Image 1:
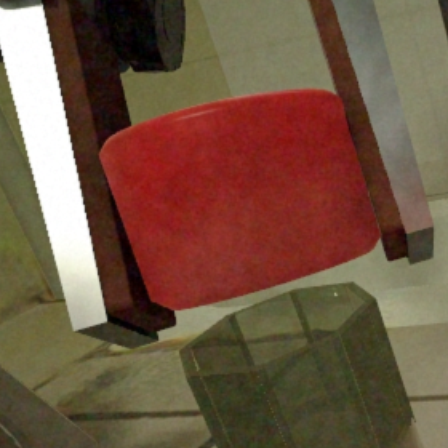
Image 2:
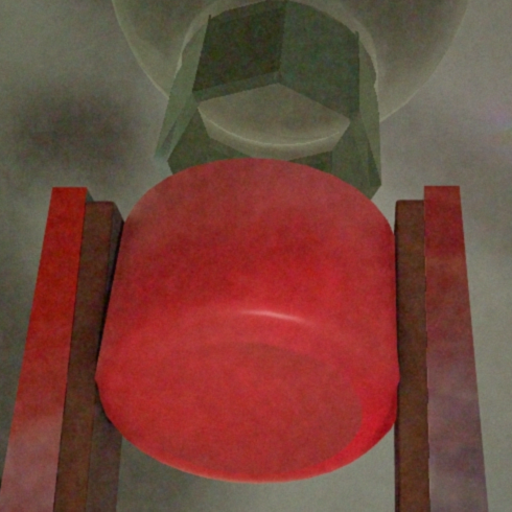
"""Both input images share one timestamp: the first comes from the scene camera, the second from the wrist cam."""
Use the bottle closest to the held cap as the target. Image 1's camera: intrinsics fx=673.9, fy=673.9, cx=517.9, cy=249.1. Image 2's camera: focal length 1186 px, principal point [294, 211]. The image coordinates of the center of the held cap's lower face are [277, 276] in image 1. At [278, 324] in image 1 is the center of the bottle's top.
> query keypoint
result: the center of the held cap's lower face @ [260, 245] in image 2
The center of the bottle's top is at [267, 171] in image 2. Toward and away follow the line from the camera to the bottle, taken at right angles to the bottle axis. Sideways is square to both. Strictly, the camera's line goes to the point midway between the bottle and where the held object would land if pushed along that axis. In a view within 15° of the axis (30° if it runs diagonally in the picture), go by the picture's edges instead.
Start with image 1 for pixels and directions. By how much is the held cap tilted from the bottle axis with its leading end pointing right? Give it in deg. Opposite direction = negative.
-2
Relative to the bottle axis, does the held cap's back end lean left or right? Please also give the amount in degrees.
Right, 2°
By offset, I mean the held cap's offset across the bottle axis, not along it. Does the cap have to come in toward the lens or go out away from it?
in
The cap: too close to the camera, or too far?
Too far
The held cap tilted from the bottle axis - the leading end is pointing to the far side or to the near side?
Near side
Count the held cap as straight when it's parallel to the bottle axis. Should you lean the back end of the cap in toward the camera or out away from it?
toward
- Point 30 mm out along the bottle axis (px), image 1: [191, 97]
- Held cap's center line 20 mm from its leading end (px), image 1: [231, 136]
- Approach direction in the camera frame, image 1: [0.22, 0.92, 0.33]
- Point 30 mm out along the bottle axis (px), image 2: [249, 344]
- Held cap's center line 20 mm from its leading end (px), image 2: [248, 388]
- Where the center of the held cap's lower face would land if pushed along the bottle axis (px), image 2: [262, 224]
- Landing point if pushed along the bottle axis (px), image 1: [287, 303]
